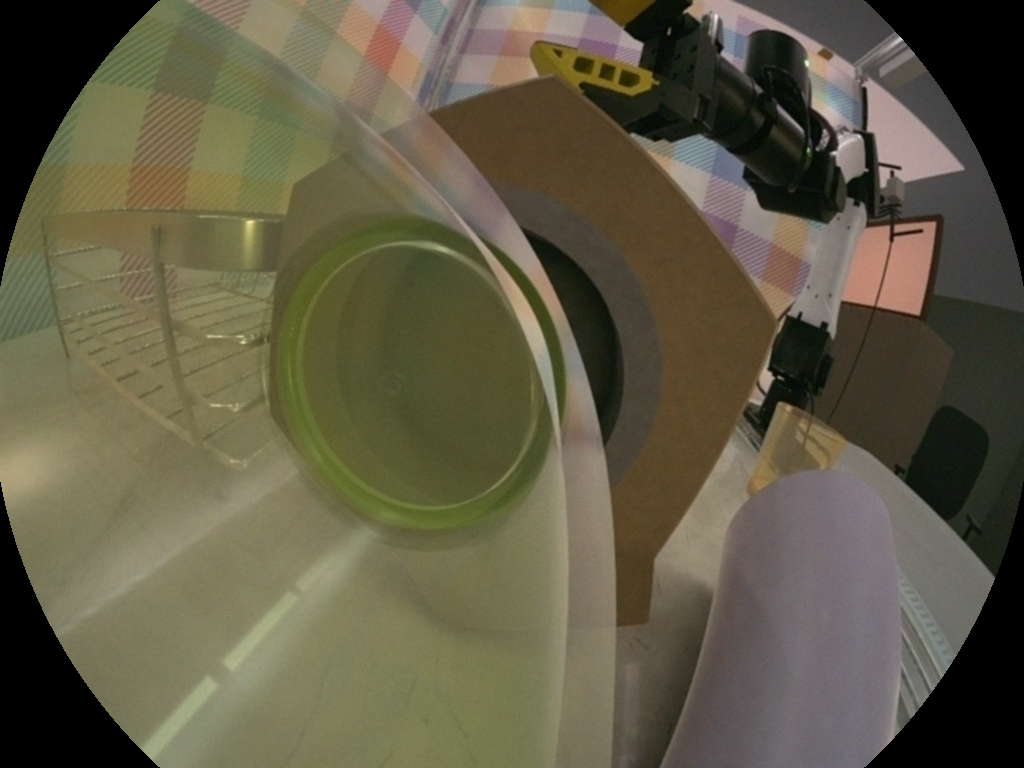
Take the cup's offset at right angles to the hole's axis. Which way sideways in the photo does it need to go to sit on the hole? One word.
right
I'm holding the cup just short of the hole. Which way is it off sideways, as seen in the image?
Left.
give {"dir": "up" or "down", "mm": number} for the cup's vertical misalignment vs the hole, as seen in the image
{"dir": "up", "mm": 2.5}
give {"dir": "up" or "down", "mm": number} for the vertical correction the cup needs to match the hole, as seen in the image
{"dir": "down", "mm": 2.5}
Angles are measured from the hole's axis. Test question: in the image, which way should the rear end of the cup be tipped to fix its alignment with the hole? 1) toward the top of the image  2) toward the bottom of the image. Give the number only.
2
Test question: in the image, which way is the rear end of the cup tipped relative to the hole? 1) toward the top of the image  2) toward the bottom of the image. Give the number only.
1
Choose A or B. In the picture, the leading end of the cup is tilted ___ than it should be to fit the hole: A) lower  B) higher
A
